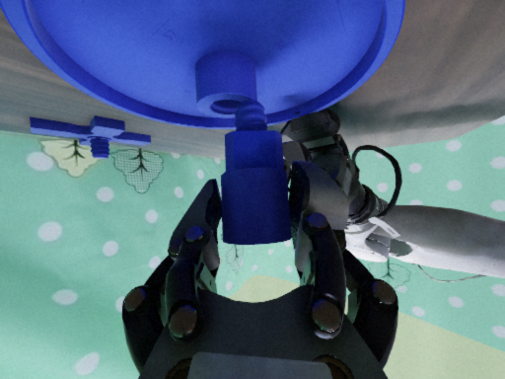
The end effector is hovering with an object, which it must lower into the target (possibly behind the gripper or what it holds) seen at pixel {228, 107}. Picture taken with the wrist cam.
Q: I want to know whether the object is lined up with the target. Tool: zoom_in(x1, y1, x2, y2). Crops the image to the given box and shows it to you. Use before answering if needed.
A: zoom_in(180, 80, 350, 250)
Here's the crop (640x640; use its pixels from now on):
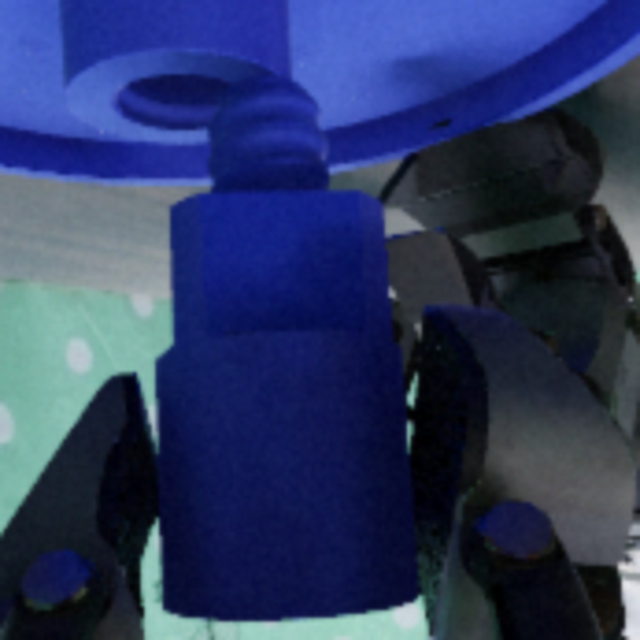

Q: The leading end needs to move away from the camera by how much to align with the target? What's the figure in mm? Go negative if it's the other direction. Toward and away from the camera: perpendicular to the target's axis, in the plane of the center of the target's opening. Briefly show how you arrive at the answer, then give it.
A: Leading end at (264, 100), target at (182, 105)
Gap along the axis ≈ 2.1 mm
Pushed straight in, it lands at (264, 88)
Its miss has a component of 14.6 px closer to the camera
Scale that way ≈ 2.2 px/mm
Offset = 14.6 / 2.2 = 6.6 mm
=> 6.6

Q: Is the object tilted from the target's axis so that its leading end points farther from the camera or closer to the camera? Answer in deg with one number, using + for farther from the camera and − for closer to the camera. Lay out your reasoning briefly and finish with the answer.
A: If it were straight, the object would be seen about 68° from end-on
It's seen about 59° from end-on
Its rear end leans 68 - 59 = 9° closer to the camera, so its leading end points farther from the camera
=> 9

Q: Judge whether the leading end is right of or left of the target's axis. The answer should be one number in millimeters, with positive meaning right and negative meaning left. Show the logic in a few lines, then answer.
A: Leading end at (264, 100), target at (182, 105)
Gap along the axis ≈ 2.1 mm
Pushed straight in, it lands at (264, 88)
Its miss has a component of 82.1 px right
Scale that way ≈ 5.26 px/mm
Offset = 82.1 / 5.26 = 15.6 mm
=> 15.6

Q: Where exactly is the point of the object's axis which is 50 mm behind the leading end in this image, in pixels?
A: (278, 365)

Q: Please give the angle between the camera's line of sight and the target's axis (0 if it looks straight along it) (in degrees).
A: 68°

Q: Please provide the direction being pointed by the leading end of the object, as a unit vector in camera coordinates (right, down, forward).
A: [-0.05, -0.99, 0.13]
